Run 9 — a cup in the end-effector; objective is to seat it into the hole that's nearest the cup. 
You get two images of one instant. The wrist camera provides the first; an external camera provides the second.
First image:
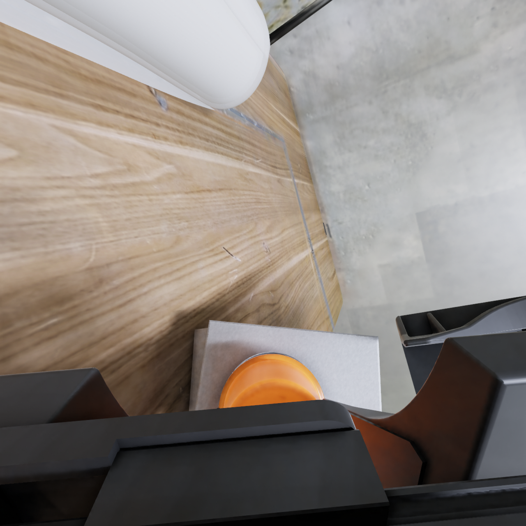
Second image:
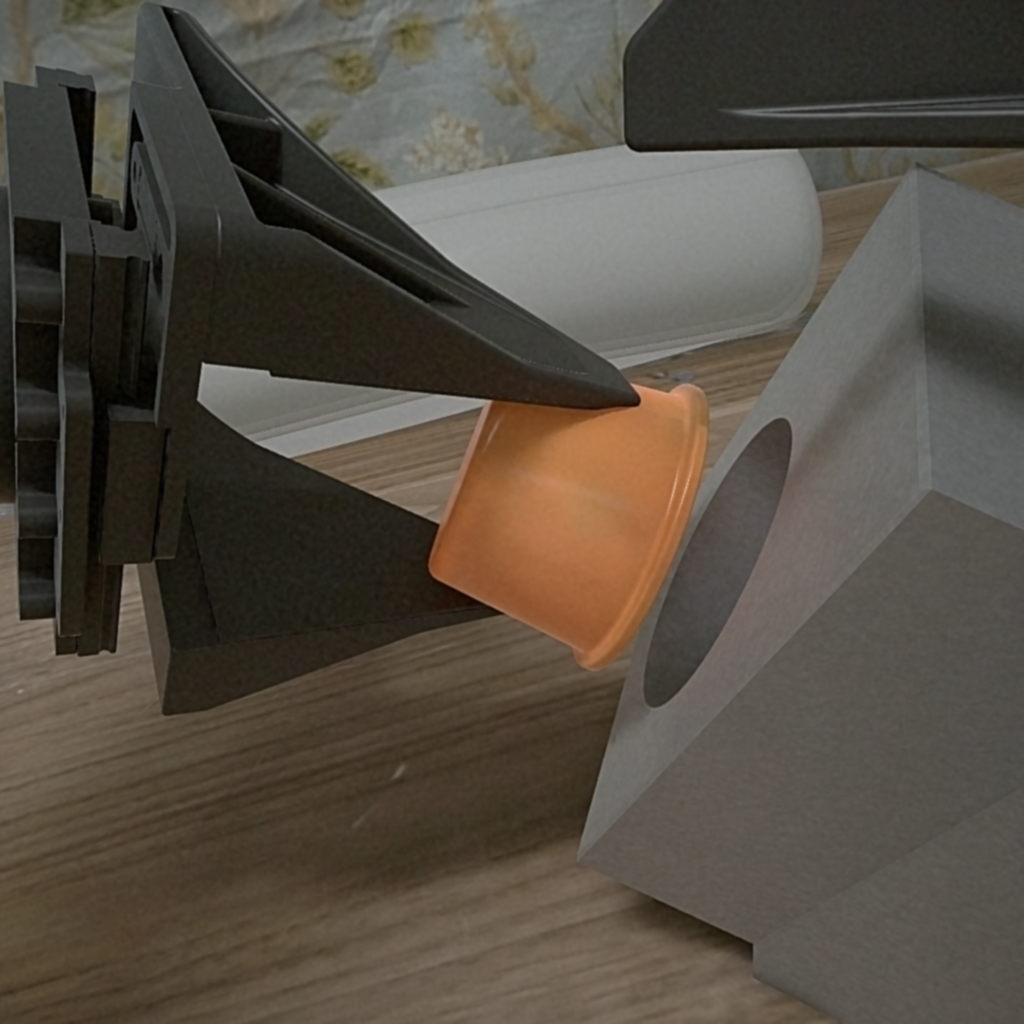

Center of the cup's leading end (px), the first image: [272, 409]
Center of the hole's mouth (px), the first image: [271, 405]
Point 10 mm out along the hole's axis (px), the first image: [272, 408]
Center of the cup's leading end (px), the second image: [639, 527]
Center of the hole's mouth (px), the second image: [711, 561]
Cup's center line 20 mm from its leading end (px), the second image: [550, 494]
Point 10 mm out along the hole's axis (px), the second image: [667, 541]
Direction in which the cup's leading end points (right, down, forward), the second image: [0.93, 0.34, 0.10]
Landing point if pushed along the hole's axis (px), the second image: [711, 560]
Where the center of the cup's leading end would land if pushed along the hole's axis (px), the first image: [271, 404]

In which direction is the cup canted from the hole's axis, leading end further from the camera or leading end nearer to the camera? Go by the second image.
Further

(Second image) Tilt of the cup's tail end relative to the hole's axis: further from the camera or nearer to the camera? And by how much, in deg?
7.1° nearer

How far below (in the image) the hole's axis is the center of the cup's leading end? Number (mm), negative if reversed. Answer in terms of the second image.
0

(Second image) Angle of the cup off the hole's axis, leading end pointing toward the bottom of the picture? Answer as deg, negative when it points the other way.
-3.8

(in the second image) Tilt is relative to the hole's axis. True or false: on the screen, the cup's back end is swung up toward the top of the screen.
False

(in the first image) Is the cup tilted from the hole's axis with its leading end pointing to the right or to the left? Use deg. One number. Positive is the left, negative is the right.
1.3
